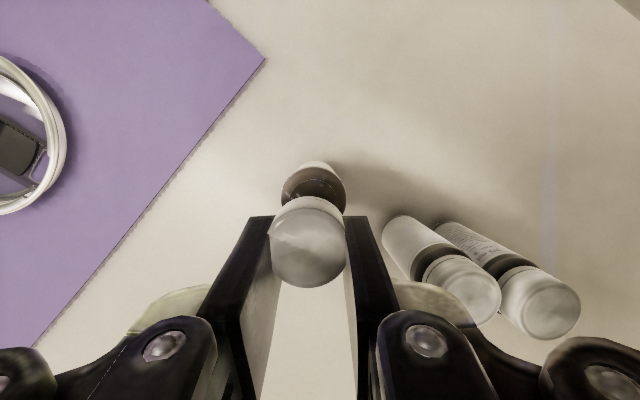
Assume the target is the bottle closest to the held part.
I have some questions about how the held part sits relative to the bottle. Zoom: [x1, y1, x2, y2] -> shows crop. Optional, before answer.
[220, 140, 370, 290]
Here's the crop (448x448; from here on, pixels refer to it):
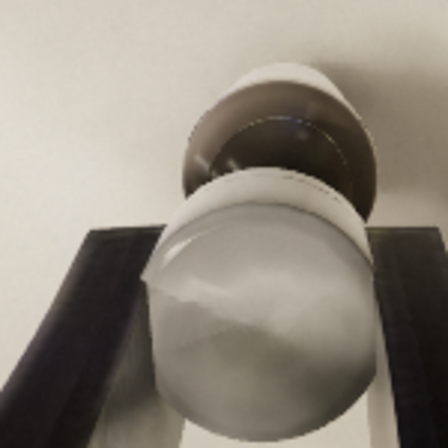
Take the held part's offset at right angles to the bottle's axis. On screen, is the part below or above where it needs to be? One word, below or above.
below
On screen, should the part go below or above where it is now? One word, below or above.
above
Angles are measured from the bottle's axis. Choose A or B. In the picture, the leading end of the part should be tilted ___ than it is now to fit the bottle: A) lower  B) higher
A
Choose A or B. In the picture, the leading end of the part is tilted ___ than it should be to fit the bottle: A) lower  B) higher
B
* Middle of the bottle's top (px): (279, 194)
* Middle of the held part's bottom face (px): (267, 275)
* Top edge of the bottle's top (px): (278, 121)
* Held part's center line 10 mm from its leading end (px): (261, 313)
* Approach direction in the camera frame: [-0.01, -0.17, 0.99]
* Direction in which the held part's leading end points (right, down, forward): [0.01, -0.22, 0.98]
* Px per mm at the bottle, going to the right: 9.1
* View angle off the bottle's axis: 10.9°
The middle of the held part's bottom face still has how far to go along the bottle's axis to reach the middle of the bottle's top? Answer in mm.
Can't tell exactly from nearly end-on: roughly 10 to 21 mm. A look from the side would settle it.
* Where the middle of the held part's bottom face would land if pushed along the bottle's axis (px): (270, 243)
